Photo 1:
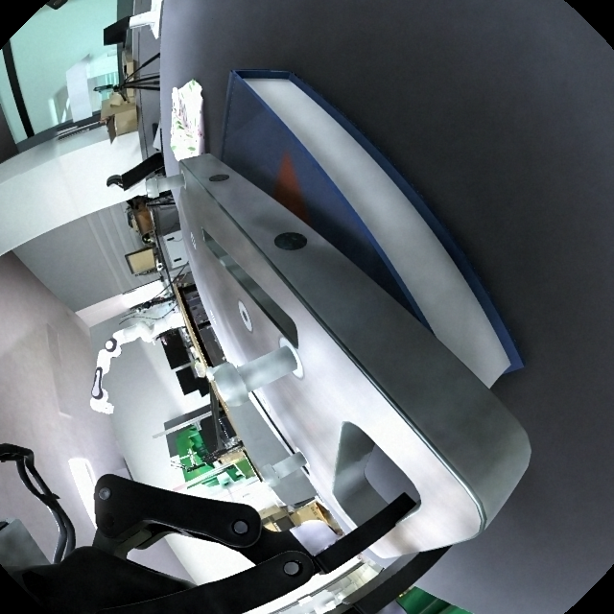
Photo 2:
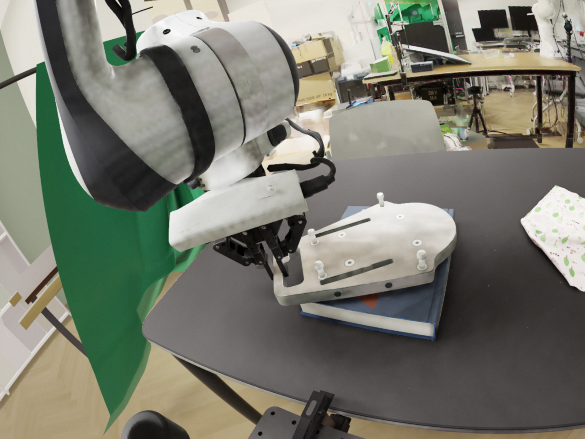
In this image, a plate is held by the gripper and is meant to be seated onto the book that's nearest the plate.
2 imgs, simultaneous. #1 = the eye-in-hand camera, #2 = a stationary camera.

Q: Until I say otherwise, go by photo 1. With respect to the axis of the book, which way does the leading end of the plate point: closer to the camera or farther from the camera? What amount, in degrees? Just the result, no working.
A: closer, 1°
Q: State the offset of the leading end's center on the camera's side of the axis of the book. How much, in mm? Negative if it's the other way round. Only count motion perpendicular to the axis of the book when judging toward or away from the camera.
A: 22
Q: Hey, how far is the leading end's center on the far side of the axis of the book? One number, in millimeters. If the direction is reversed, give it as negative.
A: -22
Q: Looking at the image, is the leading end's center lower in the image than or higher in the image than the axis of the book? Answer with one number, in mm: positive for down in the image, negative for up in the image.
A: 0
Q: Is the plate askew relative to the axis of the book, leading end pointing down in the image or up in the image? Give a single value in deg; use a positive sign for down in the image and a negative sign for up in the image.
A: 0
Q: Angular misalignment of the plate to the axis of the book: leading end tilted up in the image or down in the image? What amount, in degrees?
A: 0°
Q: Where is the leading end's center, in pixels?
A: [265, 318]
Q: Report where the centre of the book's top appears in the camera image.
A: [269, 317]
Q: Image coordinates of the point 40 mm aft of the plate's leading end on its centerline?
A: [203, 344]
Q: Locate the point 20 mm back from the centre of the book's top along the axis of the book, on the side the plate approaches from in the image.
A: [242, 328]
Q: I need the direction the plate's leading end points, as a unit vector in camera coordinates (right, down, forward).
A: [0.83, -0.35, 0.42]
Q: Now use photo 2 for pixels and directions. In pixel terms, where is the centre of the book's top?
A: [375, 249]
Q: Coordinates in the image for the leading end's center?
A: [367, 253]
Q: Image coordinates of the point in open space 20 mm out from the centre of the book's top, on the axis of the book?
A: [373, 239]
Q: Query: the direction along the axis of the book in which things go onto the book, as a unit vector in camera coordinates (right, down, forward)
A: [0.31, 0.81, 0.50]
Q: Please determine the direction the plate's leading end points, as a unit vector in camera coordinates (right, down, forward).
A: [0.31, 0.81, 0.49]
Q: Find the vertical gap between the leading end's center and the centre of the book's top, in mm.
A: 10 mm
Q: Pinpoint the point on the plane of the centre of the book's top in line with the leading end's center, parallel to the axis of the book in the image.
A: [368, 258]
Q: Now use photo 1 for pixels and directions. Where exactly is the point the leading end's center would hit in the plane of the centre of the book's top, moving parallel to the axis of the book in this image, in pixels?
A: [279, 312]
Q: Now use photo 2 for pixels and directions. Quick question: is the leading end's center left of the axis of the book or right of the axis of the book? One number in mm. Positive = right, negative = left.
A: -14
